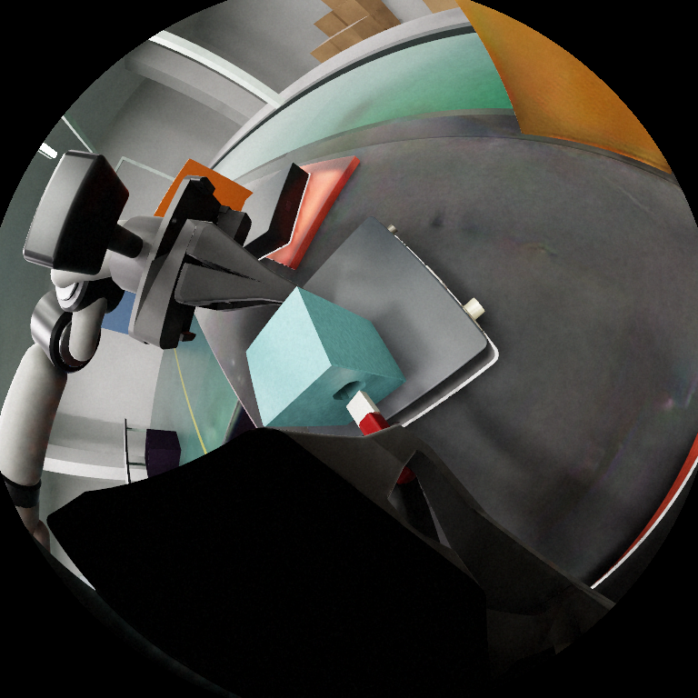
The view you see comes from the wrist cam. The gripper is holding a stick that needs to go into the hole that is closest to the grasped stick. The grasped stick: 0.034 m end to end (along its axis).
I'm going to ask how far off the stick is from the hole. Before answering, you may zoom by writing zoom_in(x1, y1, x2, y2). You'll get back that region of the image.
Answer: zoom_in(330, 340, 430, 440)
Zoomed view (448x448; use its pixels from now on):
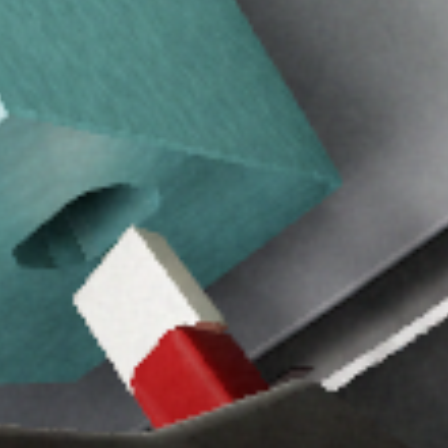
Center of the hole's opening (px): (87,228)
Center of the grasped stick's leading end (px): (116,266)
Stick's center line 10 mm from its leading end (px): (178,357)
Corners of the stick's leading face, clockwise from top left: (130,223), (161,233), (102,306), (70,299)
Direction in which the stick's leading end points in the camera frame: [-0.43, -0.53, 0.73]
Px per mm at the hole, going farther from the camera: 4.9
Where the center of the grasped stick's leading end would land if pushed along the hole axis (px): (95,221)
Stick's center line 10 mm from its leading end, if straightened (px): (170,378)
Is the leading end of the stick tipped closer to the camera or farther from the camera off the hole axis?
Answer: Farther
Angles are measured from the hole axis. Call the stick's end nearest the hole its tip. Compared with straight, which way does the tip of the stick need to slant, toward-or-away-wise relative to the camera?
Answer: Toward the camera
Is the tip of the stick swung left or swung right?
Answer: It's swung left.
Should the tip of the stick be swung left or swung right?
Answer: It should be swung right.
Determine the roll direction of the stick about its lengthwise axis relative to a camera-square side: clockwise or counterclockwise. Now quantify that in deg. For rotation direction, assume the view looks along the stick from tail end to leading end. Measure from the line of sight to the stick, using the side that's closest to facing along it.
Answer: 28° counterclockwise
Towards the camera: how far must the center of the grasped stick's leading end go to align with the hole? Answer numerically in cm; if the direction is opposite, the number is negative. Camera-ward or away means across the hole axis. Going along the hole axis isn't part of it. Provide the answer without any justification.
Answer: -0.05
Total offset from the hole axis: 0.10 cm
